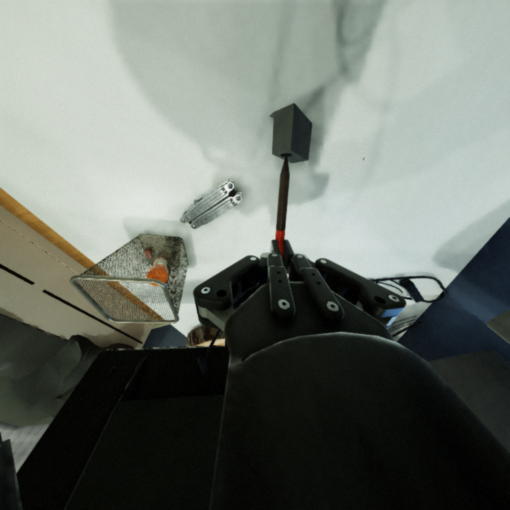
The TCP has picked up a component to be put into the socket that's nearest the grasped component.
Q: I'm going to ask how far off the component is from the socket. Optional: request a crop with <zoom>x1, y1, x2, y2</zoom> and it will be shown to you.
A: <zoom>250, 110, 350, 210</zoom>
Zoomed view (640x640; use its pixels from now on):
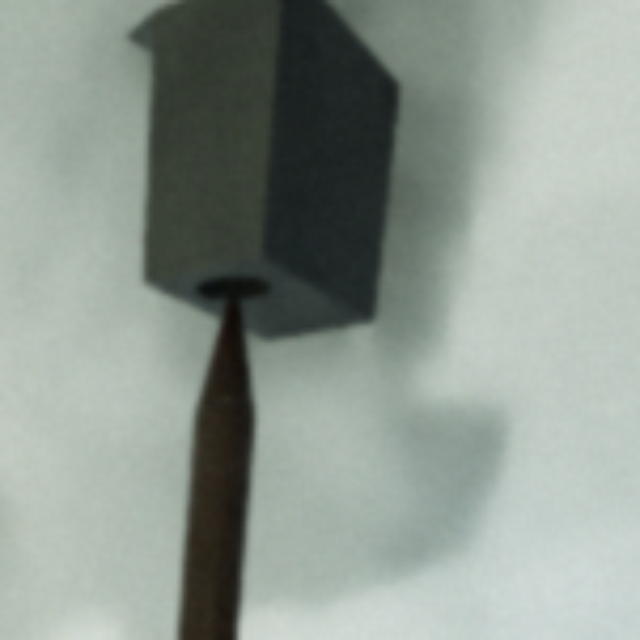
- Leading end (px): [233, 302]
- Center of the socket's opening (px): [233, 288]
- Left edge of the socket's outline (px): [196, 290]
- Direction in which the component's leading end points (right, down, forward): [0.05, -0.98, -0.18]
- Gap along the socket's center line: 0.8 mm
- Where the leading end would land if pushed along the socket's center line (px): [233, 296]
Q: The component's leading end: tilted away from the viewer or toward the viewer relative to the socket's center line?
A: Away
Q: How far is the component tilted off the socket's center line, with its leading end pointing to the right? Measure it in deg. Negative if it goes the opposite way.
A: 1
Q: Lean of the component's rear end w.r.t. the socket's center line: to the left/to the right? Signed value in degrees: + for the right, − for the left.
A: -1
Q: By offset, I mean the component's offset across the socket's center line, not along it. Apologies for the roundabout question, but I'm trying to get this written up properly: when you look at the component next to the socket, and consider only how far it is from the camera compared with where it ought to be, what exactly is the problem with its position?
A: It's too far from the camera
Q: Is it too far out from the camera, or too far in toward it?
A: Too far out from the camera, 3.8 mm.
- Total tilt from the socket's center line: 9 degrees
